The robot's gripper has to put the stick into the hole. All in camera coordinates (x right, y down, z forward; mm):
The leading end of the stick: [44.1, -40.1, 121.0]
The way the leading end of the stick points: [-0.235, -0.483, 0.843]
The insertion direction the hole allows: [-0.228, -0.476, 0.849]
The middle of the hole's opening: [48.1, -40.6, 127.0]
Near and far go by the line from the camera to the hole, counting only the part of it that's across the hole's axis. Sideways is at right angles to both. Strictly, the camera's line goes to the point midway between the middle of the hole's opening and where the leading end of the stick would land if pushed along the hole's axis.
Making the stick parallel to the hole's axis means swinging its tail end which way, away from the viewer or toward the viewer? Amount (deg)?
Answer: toward, 1 degree
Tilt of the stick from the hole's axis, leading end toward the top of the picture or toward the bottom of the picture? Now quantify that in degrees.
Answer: 0 degrees
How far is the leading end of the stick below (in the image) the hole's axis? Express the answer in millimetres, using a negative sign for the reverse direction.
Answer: -0.7
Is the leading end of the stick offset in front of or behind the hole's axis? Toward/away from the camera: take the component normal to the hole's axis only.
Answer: in front
